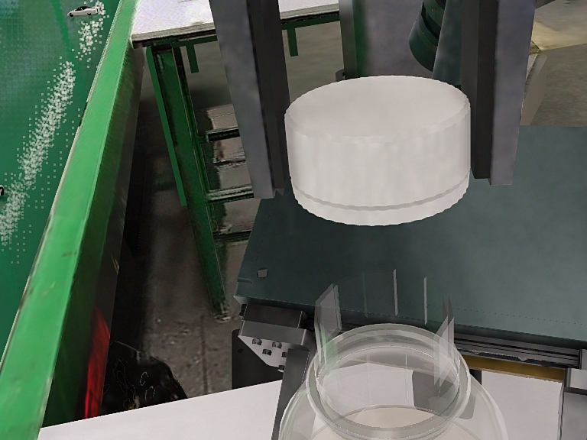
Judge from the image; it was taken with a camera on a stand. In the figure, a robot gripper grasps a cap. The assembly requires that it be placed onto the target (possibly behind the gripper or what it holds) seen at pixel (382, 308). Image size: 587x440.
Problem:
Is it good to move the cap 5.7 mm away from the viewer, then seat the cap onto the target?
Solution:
Not yet. That move goes the wrong way. Move the cap 5.7 mm toward the viewer. Then push it straight on.
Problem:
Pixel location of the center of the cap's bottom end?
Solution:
[379, 182]
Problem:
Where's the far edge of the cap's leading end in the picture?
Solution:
[376, 148]
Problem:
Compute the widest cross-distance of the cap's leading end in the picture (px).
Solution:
175 px
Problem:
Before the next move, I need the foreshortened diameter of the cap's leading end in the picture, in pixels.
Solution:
78 px
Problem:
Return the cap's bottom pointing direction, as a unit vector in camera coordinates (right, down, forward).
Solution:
[0.11, 0.87, 0.48]
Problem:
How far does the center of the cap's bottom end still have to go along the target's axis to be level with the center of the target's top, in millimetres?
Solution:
30.9 mm
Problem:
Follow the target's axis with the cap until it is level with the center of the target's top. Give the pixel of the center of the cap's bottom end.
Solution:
[386, 294]
